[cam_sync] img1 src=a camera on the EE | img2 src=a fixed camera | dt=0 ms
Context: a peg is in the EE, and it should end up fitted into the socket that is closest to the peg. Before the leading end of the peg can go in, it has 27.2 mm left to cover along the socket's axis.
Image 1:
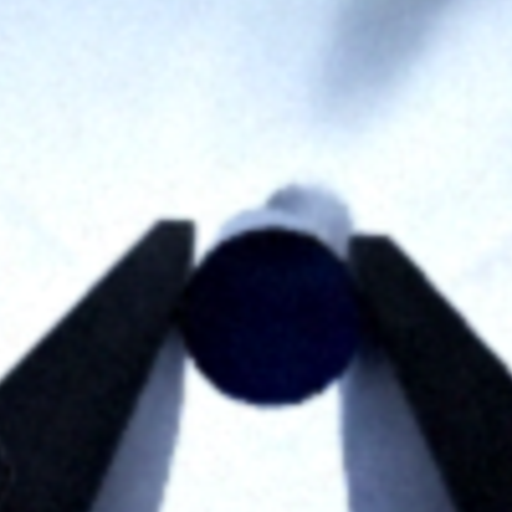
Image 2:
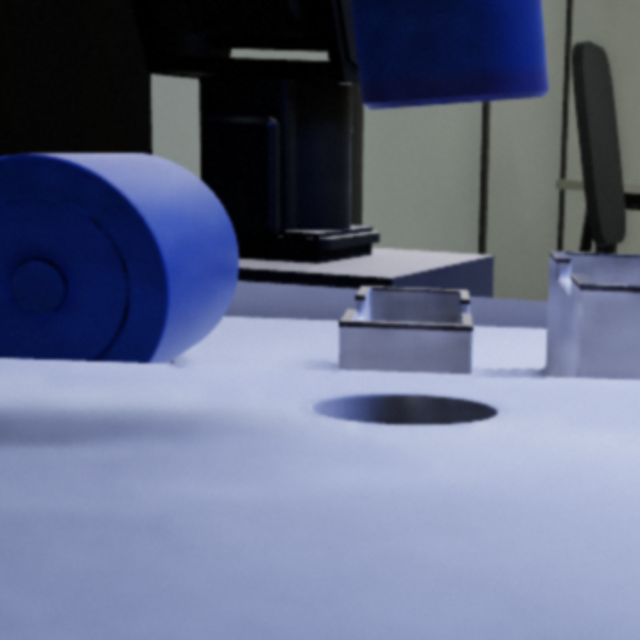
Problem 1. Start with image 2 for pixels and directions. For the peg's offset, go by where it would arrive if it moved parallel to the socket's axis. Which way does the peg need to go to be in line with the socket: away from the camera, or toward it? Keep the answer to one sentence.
It needs to go away from the camera.

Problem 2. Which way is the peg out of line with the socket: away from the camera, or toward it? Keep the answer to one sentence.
It is out of line toward the camera.

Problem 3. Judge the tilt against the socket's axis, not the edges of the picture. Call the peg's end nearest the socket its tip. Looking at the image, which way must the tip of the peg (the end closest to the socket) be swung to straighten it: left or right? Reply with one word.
left

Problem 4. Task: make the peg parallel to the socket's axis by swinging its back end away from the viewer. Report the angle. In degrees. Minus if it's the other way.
1
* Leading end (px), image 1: (263, 262)
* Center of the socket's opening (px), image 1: (304, 230)
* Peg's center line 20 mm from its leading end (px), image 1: (264, 278)
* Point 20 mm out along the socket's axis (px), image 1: (302, 251)
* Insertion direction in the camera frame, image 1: [0.09, -0.16, 0.98]
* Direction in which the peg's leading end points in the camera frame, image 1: [0.02, -0.05, 1.00]
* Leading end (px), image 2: (456, 103)
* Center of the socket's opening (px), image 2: (404, 408)
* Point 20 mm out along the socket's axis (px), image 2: (408, 185)
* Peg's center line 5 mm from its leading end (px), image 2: (450, 42)
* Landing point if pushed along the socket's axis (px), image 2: (449, 416)
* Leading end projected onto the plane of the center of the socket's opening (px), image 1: (272, 231)
